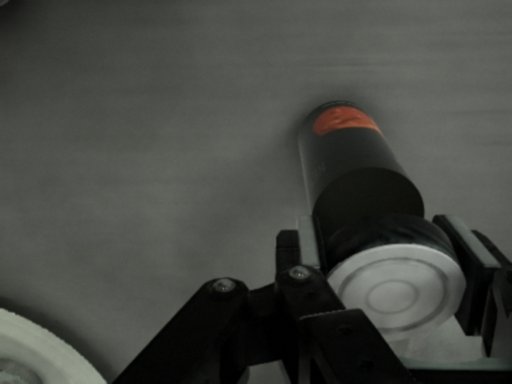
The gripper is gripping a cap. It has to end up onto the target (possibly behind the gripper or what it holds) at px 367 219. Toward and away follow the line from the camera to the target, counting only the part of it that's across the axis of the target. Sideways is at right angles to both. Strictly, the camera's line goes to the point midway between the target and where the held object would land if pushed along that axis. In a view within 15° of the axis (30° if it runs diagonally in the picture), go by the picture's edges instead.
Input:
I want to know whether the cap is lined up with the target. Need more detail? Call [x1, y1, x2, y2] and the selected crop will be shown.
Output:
[260, 120, 500, 360]
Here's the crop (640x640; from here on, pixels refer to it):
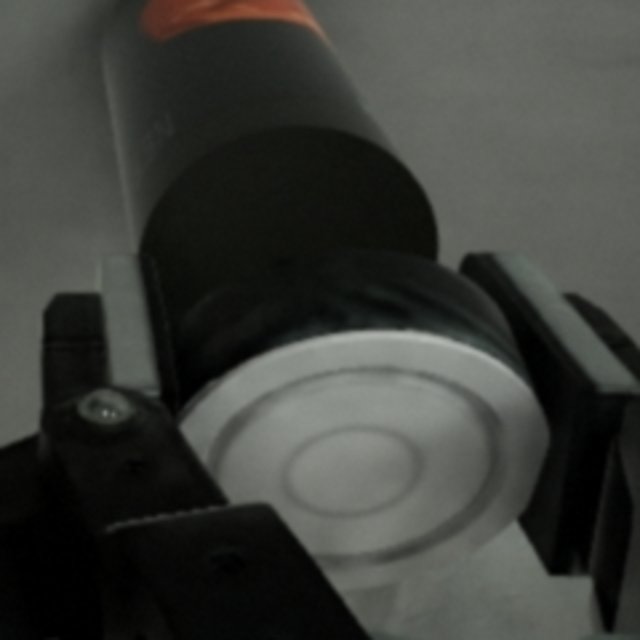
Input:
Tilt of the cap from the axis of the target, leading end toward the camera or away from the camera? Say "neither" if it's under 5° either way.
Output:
Toward
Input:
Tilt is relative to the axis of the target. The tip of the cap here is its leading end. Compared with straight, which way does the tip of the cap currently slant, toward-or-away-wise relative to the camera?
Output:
Toward the camera
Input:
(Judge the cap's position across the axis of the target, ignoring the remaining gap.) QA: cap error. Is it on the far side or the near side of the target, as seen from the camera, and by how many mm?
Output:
Near side, 2 mm
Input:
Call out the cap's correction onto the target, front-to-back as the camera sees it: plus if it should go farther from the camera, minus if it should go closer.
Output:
+2 mm
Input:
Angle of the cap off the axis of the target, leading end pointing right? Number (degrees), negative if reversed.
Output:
+5
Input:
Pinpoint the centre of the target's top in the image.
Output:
(287, 264)
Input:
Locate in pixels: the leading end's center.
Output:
(329, 385)
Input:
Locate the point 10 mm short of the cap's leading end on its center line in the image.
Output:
(346, 453)
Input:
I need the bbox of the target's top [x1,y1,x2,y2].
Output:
[137, 125, 438, 390]
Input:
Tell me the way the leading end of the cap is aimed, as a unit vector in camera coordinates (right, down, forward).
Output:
[0.02, -0.61, 0.79]
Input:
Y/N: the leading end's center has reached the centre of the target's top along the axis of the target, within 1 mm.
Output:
No
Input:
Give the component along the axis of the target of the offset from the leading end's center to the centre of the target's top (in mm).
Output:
31
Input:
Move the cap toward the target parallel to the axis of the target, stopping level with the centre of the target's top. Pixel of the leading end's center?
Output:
(281, 254)
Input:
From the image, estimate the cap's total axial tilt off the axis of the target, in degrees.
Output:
12
